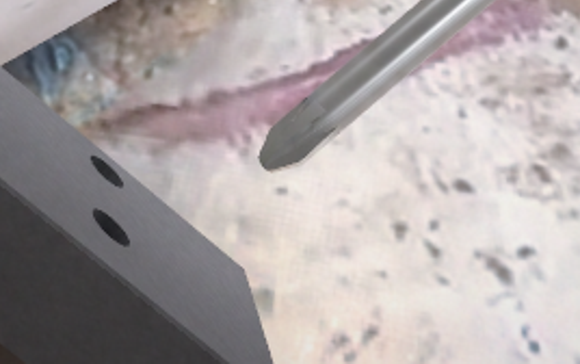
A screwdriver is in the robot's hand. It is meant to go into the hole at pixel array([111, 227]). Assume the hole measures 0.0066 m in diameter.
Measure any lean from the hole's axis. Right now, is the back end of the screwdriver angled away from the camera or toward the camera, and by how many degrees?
Away from the camera, 13 degrees
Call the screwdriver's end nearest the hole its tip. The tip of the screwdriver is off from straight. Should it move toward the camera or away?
away
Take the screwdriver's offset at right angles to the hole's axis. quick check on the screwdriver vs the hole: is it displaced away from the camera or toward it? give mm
toward the camera, 4.9 mm
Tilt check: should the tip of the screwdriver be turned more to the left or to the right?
right
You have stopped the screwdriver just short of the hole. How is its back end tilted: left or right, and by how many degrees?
Right, 6°
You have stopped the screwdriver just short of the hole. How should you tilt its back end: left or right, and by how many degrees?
Left, 6°
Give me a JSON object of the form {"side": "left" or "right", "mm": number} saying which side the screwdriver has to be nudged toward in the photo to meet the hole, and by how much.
{"side": "left", "mm": 8.5}
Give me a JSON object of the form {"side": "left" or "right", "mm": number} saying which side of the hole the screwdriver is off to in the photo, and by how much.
{"side": "right", "mm": 8.5}
